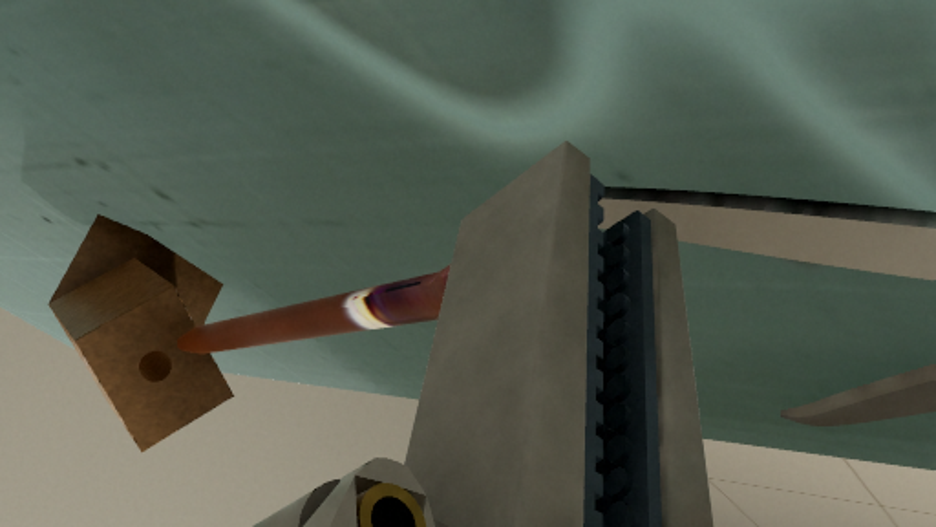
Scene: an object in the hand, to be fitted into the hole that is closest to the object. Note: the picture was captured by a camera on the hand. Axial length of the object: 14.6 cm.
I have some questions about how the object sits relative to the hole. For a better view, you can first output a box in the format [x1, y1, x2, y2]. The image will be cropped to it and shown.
[80, 250, 270, 440]
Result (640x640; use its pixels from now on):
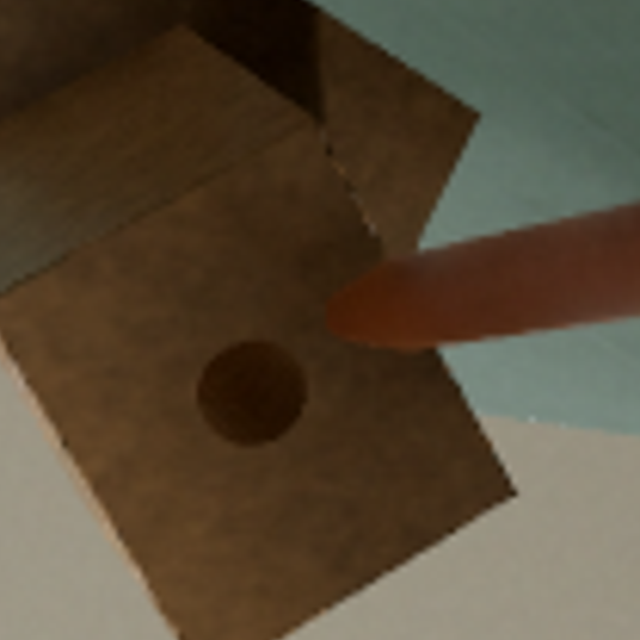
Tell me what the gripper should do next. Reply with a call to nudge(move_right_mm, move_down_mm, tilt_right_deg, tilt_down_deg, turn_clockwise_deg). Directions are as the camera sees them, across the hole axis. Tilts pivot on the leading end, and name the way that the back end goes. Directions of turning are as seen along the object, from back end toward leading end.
nudge(-6.5, 5.5, -6, 15, 0)
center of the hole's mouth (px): (252, 393)
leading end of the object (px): (348, 314)
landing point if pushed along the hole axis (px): (340, 307)
